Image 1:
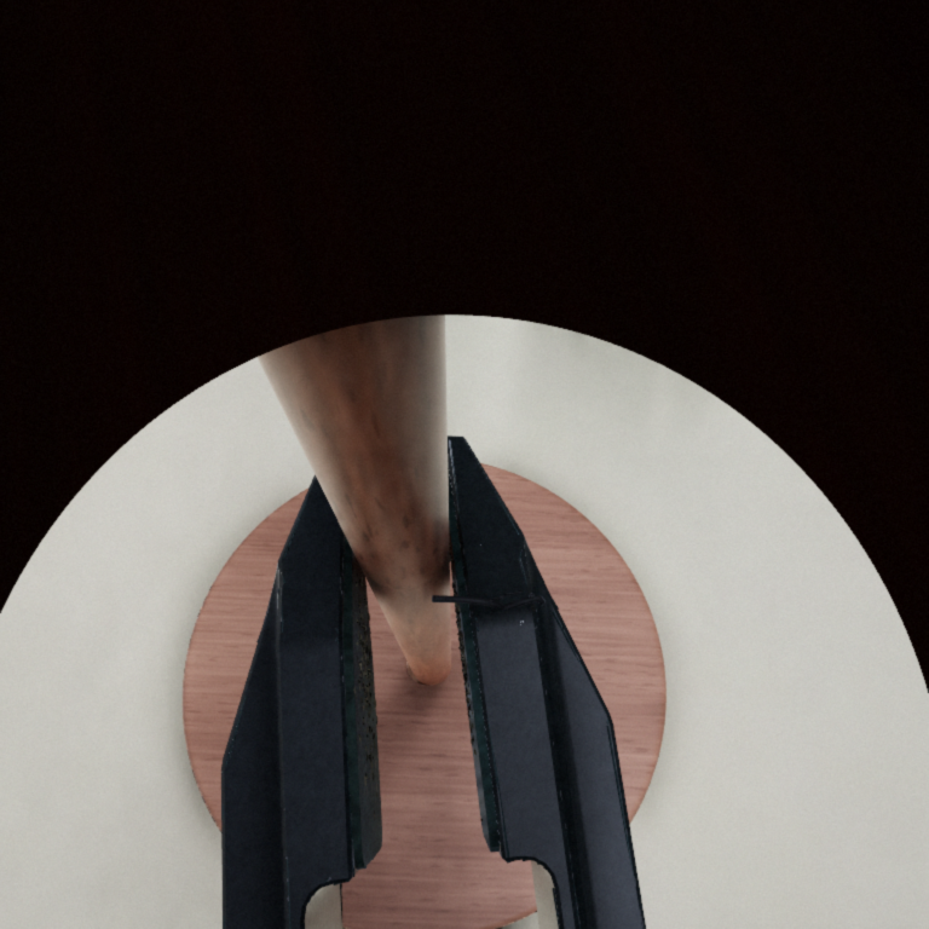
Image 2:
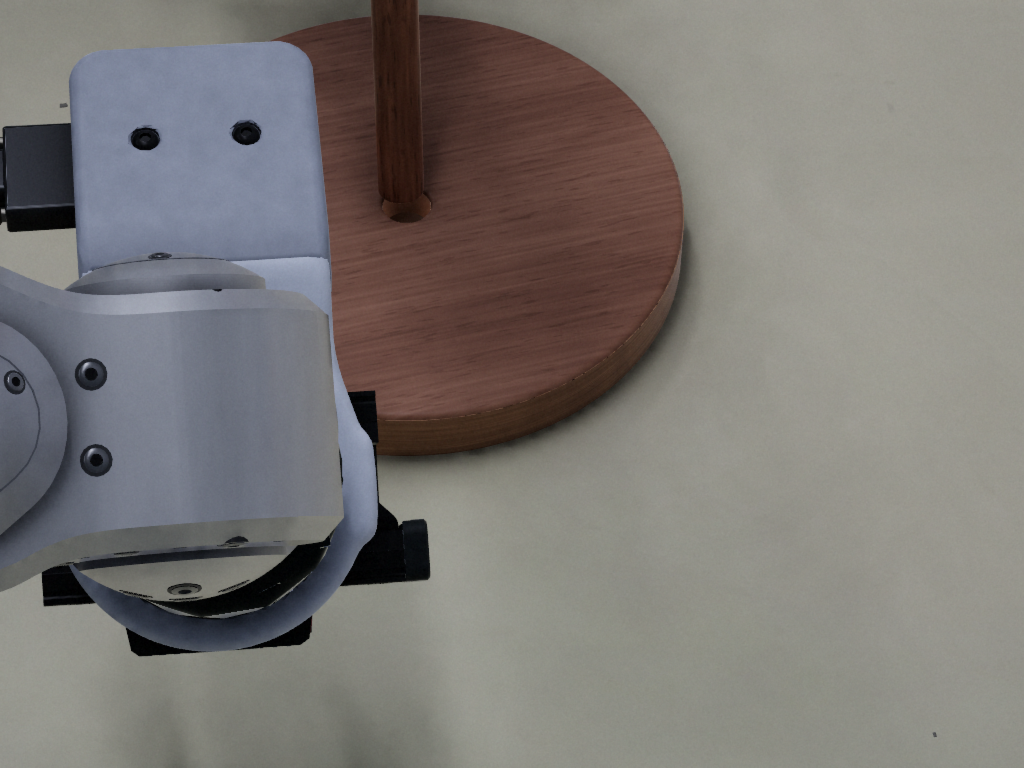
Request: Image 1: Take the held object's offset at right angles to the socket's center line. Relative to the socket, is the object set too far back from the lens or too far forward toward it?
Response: Too far forward toward the lens, 1 mm.
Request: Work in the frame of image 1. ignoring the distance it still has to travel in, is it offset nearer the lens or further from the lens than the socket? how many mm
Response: nearer the lens, 1 mm
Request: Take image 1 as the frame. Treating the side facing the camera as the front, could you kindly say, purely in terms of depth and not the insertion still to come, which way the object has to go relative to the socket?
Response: Toward the back
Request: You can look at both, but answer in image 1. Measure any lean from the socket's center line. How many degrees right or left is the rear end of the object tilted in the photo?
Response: 2° left.
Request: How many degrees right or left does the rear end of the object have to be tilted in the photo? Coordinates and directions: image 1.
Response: 2° right.
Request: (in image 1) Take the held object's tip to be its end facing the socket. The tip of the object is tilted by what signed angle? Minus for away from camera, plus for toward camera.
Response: -10°
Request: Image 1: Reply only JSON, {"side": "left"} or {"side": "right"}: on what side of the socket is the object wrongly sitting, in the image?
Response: {"side": "right"}
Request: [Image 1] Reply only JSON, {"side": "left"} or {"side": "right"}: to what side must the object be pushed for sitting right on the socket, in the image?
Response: {"side": "left"}
